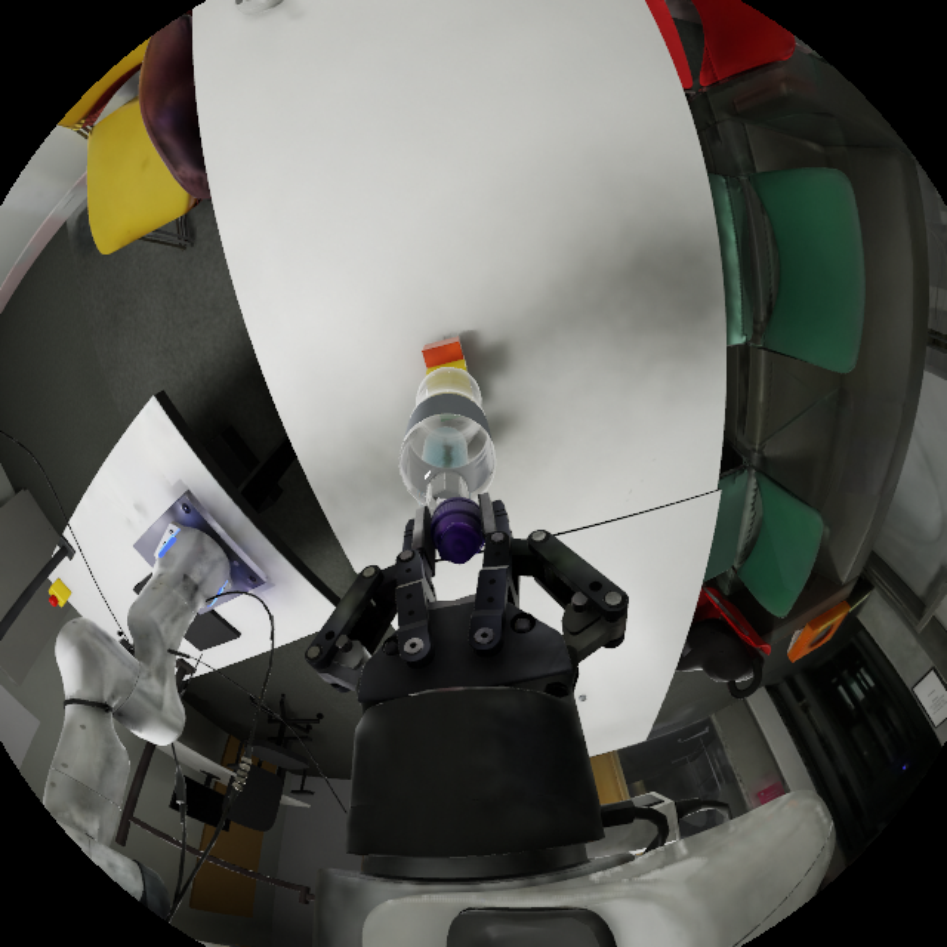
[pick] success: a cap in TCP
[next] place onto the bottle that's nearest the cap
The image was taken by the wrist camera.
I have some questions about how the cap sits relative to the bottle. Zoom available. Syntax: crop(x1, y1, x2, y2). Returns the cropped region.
crop(380, 430, 530, 580)
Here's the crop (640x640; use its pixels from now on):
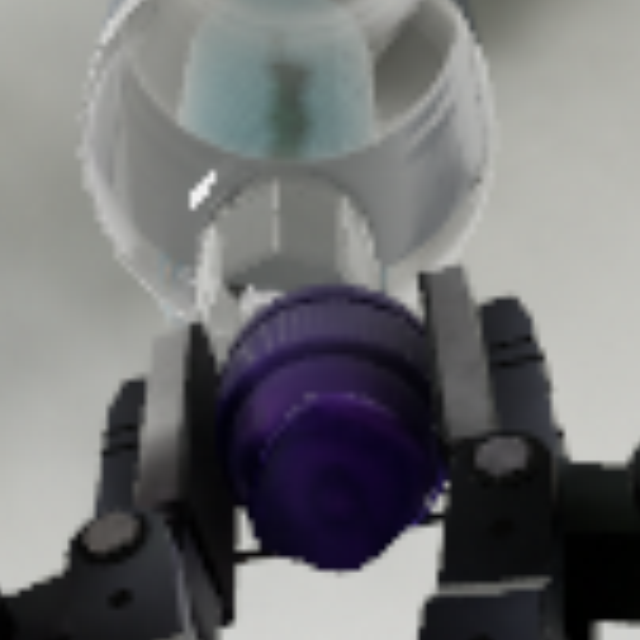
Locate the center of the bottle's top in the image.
[287, 328]
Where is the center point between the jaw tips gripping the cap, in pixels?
[327, 354]
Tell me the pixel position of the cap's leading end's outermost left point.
[219, 390]
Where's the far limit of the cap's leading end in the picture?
[337, 494]
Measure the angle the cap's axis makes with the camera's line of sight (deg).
26°
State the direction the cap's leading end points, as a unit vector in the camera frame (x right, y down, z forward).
[-0.01, -0.32, 0.95]
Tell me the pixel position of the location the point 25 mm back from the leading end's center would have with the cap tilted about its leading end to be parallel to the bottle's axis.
[342, 510]
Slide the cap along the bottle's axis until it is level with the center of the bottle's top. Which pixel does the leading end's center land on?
[335, 337]
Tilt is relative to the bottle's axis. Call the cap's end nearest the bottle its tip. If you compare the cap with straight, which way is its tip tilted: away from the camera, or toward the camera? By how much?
Away from the camera, 10 degrees
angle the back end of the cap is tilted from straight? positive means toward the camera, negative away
+10°
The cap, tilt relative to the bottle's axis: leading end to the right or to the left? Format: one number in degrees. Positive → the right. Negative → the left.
2
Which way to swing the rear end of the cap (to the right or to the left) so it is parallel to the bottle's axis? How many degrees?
right, 2°
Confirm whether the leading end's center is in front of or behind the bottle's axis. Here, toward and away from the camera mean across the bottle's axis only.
behind
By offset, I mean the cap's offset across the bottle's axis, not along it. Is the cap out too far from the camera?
Yes
